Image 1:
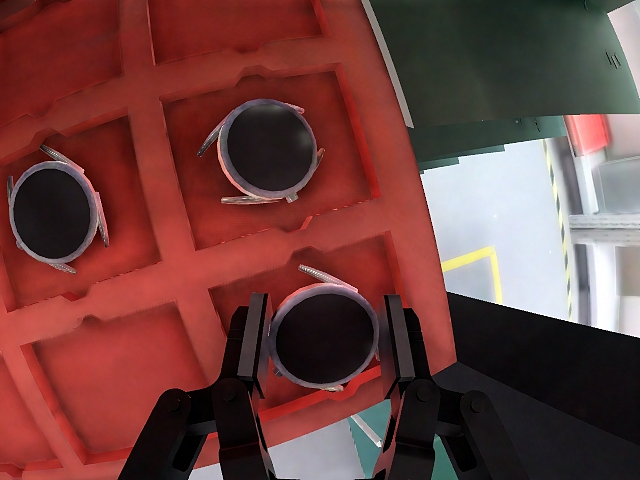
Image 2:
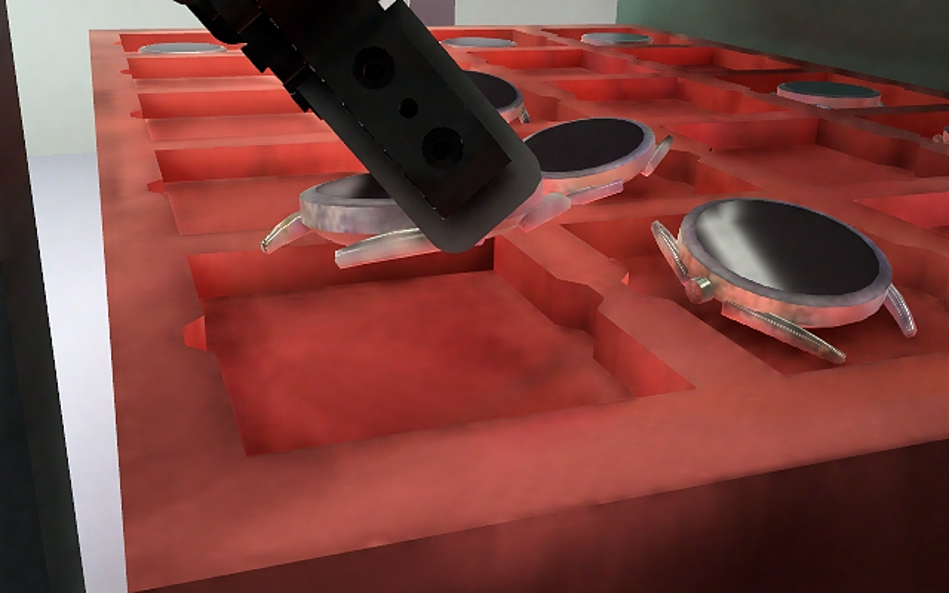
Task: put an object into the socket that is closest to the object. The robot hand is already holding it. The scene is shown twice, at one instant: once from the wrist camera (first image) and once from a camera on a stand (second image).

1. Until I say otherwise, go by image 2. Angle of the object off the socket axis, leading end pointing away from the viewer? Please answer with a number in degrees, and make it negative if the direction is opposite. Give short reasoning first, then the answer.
If it were straight, the object would be seen about 73° from end-on
It's seen about 79° from end-on
Its back end leans 79 - 73 = 6° away from the viewer, so its leading end points toward the viewer
=> -6
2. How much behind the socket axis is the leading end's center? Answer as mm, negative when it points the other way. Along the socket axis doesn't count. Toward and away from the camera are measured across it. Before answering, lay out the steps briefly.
Image 2: leading end at x=425, y=234, socket at x=404, y=312
Image 1: leading end at x=321, y=331, socket at x=325, y=330
Let g be the gap along the axis, d the offset away from image 2's camera, and s the offset to the right in image 2
s ≈ 4.0 mm
In image 2 it looks 15.0 mm out along the axis: 0.93 g + 0.37 d = 15.0
In image 1 it looks -1.1 mm out along the axis: 0.42 g - 0.65 d - 0.63 s = -1.1
Solving: g = 13.5 mm, d = 6.6 mm
=> 6.6
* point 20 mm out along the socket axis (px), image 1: x=340, y=343
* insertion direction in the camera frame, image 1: [-0.29, -0.03, 0.96]
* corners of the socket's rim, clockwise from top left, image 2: x=164, y=256, x=511, y=227, x=721, y=386, x=213, y=462
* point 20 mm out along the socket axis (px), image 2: x=404, y=211
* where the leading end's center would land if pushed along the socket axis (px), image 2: x=424, y=300
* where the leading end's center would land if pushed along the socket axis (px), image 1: x=312, y=323
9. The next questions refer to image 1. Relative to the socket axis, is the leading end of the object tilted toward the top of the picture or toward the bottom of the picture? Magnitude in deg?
up, 5°
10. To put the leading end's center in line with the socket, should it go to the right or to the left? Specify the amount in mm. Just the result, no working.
right, 6.4 mm
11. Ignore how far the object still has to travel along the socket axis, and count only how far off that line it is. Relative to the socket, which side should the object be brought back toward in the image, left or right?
Right
